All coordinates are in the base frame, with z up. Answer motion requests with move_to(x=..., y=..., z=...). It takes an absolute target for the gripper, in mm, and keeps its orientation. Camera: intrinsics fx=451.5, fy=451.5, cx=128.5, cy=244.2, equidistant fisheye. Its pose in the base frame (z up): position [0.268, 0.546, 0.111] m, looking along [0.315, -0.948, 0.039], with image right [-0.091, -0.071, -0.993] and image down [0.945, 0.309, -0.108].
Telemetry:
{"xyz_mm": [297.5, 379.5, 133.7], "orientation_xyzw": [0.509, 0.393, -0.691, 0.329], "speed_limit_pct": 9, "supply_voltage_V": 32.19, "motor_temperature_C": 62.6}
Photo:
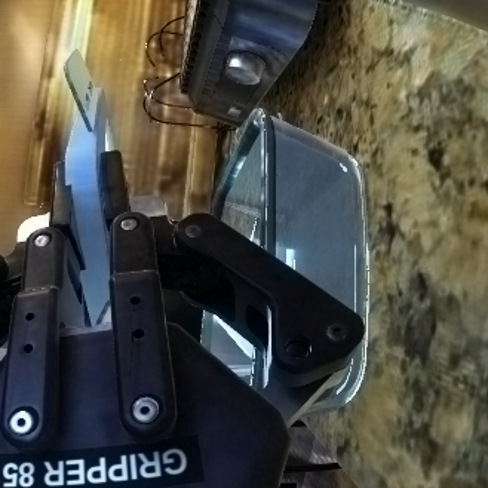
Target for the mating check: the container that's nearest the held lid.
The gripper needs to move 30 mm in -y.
move_to(x=297.5, y=349.5, z=133.7)
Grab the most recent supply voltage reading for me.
32.19 V
